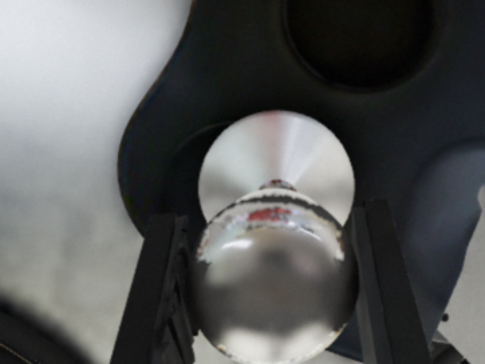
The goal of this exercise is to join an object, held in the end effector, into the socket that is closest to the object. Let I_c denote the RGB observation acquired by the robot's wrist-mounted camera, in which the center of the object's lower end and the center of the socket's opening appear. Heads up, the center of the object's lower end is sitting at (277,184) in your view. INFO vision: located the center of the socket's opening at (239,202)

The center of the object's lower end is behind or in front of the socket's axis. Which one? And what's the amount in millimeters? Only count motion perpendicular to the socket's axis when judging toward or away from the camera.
in front, 12.9 mm
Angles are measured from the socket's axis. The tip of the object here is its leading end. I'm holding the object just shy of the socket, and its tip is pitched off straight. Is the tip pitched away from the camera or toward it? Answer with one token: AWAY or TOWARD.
TOWARD
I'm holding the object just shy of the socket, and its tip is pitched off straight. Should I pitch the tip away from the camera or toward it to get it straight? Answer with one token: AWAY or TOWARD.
AWAY
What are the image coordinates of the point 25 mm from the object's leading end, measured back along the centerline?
(276,208)
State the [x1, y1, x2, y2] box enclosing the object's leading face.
[201, 110, 352, 255]
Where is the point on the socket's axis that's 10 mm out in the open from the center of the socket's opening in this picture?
(236,210)
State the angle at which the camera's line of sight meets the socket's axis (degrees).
17°
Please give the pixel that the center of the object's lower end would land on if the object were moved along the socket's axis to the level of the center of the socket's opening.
(277,177)
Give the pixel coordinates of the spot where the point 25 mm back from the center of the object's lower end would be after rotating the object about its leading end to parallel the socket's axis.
(276,203)
